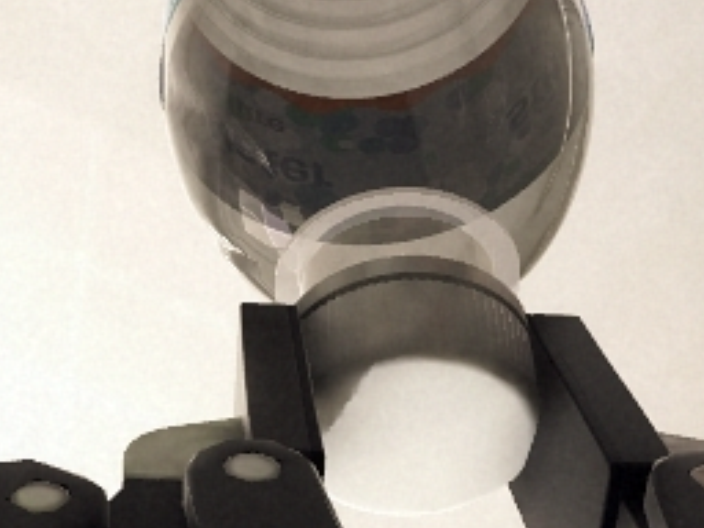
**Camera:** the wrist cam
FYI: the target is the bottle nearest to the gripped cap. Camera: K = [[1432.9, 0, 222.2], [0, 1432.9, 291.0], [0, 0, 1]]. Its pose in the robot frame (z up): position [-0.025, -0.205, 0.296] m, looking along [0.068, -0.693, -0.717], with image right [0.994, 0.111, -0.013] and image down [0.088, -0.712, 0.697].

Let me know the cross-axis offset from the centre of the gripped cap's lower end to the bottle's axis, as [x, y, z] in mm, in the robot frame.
[1.4, -4.8, 0.0]

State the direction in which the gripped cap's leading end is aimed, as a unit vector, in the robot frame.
[0.00, -0.01, -1.00]

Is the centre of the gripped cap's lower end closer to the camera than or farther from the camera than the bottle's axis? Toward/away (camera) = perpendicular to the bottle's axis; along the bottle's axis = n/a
Closer

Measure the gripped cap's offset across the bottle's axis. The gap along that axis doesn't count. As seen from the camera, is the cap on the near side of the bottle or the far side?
near

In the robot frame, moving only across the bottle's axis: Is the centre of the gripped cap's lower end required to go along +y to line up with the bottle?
No

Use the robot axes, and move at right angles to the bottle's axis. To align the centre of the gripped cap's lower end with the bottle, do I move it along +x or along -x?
+x

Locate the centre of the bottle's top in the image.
(397, 289)

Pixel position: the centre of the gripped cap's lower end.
(403, 347)

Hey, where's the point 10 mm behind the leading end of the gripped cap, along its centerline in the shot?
(409, 409)

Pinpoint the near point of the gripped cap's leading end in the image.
(393, 254)

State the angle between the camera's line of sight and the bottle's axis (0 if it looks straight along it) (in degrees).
44

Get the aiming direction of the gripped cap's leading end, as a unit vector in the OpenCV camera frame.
[0.02, -0.69, 0.72]

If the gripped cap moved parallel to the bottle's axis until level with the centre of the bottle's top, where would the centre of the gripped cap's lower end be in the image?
(394, 262)

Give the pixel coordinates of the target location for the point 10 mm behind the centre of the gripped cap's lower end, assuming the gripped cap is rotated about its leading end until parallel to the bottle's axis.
(410, 409)
